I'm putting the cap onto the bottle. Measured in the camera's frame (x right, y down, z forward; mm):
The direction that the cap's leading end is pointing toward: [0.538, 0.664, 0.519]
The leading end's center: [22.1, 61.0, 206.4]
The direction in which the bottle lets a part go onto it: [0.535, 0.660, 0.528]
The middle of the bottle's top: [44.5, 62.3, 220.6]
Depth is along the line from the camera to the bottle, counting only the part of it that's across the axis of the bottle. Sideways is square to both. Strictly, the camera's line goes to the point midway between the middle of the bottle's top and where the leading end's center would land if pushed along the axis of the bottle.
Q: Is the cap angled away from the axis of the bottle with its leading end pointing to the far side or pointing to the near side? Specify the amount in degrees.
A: near side, 0.6 deg
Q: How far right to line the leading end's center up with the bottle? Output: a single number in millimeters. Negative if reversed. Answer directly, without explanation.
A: 17
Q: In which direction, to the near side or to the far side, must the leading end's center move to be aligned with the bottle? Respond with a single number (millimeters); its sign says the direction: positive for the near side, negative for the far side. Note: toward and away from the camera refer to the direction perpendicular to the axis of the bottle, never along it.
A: -3
